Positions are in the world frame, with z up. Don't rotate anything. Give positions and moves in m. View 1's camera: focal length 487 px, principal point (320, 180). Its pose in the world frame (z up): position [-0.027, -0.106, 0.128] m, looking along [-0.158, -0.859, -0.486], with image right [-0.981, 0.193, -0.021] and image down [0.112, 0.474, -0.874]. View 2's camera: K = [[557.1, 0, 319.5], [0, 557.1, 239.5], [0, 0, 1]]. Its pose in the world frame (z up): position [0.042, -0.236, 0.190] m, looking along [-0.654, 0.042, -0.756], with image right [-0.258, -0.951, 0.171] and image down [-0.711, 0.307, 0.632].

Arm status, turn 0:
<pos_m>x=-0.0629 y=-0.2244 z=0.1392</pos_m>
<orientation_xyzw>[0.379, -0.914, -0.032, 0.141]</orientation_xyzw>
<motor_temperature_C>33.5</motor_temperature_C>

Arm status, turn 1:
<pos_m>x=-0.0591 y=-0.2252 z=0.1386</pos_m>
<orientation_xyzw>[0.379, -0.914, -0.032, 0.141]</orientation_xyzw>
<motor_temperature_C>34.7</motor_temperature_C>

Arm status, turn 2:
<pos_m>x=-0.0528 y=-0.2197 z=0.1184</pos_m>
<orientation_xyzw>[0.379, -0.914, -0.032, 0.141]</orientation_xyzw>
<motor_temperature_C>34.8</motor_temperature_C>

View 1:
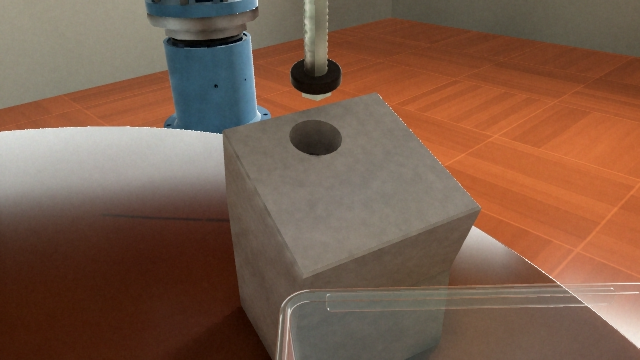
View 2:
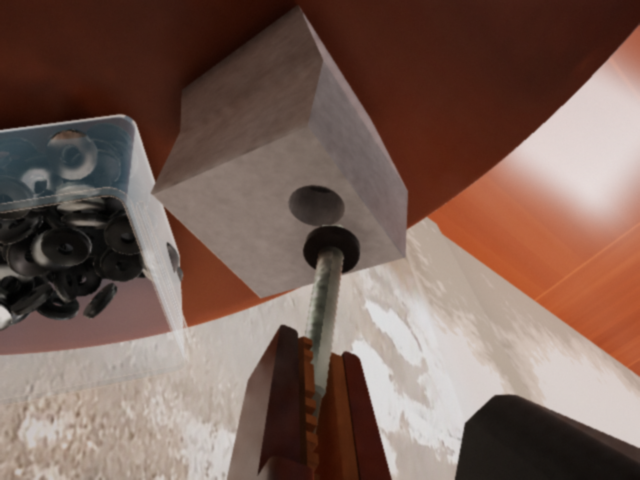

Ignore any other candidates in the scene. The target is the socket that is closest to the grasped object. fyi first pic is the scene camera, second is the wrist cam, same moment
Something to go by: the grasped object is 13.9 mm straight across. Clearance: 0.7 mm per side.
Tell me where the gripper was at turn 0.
x=-0.0629 y=-0.2244 z=0.1392

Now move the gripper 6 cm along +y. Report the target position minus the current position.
x=0.0000 y=0.0600 z=0.0000

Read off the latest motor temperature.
34.8 C
